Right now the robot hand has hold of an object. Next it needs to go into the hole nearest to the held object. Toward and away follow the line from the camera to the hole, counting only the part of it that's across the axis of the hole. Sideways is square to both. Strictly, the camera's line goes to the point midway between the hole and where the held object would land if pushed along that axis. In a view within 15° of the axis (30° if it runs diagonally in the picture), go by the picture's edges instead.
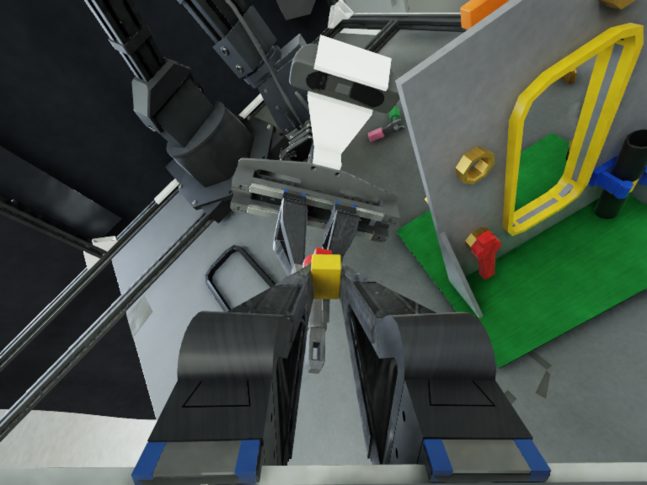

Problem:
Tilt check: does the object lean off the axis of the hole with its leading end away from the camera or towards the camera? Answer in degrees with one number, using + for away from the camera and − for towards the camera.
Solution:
8
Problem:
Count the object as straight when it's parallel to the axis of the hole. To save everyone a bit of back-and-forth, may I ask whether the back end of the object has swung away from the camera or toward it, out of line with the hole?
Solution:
Toward
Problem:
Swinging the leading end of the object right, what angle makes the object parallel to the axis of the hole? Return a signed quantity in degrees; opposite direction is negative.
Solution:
-13
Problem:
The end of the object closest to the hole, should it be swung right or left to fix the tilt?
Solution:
It should be swung left.
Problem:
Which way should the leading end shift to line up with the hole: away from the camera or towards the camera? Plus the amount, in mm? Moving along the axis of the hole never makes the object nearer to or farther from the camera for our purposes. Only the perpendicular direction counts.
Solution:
towards, 8.5 mm
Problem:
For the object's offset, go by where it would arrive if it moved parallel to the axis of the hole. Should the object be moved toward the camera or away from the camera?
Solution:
toward the camera
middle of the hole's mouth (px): [317, 350]
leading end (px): [325, 319]
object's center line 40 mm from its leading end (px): [326, 273]
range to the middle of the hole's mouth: 17.1 cm
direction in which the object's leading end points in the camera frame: [0.00, 0.68, 0.73]
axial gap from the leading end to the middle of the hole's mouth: 16.1 mm
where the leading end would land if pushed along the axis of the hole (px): [317, 333]
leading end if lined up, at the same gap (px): [325, 336]
